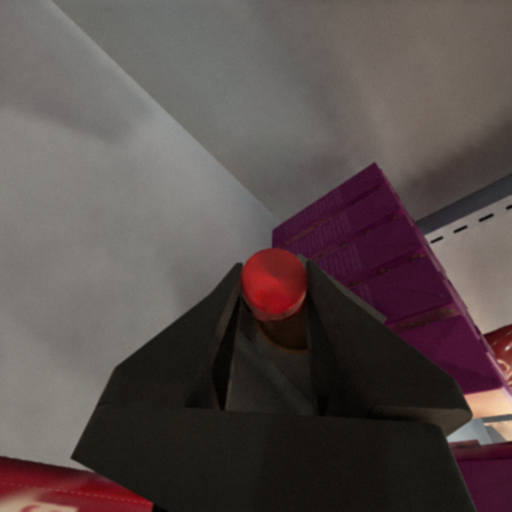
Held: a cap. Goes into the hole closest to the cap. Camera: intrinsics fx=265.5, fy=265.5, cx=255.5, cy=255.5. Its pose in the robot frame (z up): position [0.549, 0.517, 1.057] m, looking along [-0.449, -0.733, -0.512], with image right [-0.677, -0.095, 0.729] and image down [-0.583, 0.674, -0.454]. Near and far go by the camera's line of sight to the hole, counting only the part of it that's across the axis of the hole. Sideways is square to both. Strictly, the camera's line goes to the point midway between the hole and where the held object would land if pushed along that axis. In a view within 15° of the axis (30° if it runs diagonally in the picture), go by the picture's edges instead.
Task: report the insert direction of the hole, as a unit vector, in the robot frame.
[-0.59, -0.01, -0.81]

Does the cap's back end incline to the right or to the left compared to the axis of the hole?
left

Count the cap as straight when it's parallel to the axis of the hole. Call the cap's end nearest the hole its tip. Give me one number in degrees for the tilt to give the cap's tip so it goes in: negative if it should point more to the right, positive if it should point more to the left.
+2.7°

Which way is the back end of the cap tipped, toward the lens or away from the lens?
Toward the lens

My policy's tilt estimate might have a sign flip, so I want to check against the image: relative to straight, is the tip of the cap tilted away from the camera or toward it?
The tip is tilted away from the camera.

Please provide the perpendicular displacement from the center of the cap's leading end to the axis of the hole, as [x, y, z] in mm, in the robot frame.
[-11.3, 1.6, 8.3]
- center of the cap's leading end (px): x=273, y=290
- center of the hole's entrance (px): x=290, y=316
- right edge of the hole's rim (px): x=324, y=332
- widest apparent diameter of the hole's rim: 72 px
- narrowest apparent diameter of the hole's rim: 57 px
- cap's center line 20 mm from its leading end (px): x=273, y=278
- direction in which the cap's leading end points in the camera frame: [0.05, 0.37, 0.93]

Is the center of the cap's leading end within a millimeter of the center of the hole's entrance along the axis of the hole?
no
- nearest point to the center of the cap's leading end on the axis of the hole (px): x=300, y=298
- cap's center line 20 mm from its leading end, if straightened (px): x=283, y=263
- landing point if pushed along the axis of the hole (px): x=266, y=309
